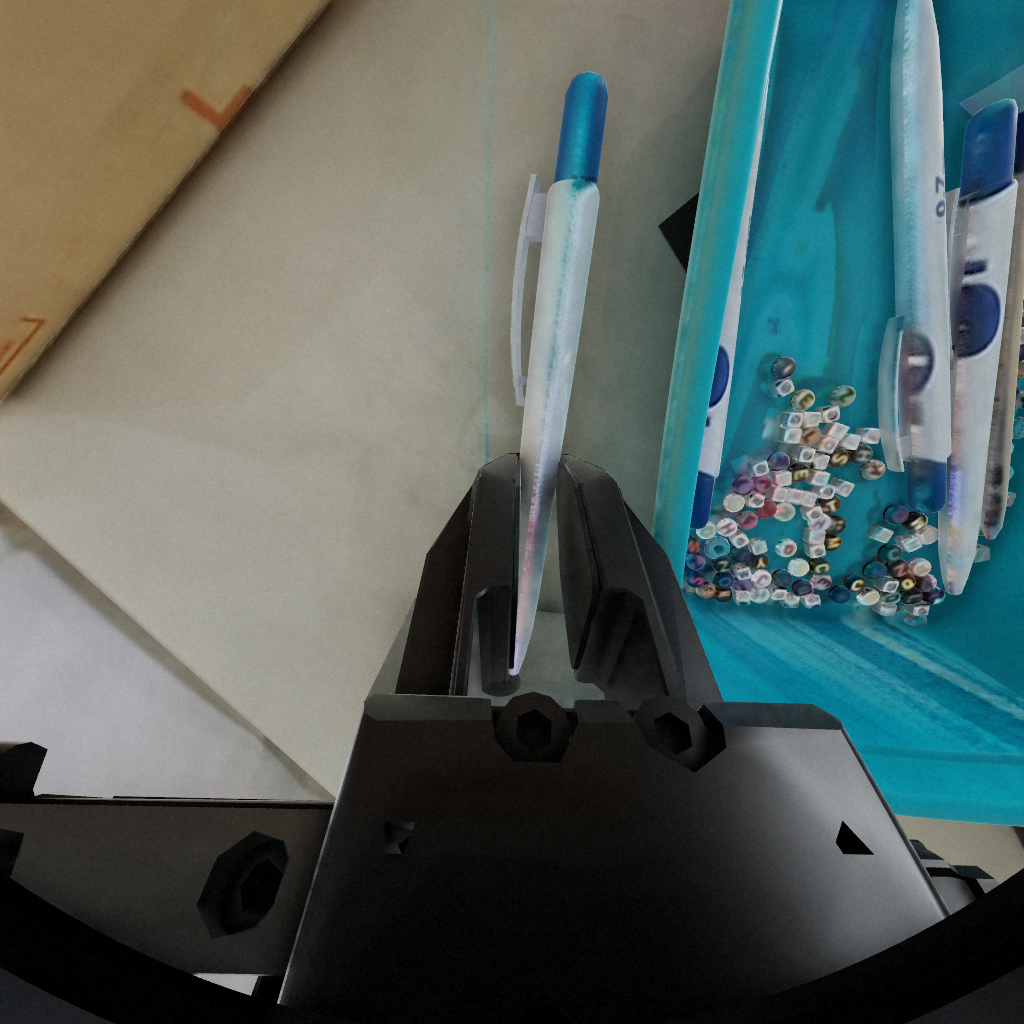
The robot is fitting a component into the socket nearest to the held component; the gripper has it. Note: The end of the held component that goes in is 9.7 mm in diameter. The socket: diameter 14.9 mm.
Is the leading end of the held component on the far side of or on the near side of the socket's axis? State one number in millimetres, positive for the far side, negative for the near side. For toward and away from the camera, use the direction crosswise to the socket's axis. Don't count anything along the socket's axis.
-3.9
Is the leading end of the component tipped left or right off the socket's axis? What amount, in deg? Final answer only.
right, 1 deg
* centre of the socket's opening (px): [497, 679]
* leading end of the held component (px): [512, 672]
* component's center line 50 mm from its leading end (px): [531, 519]
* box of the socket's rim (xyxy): [474, 663, 520, 696]
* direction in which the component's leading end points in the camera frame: [-0.10, 0.95, 0.30]
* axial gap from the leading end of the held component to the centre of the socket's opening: 6.7 mm
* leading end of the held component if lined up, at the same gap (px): [500, 662]
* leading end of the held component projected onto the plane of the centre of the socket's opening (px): [510, 690]
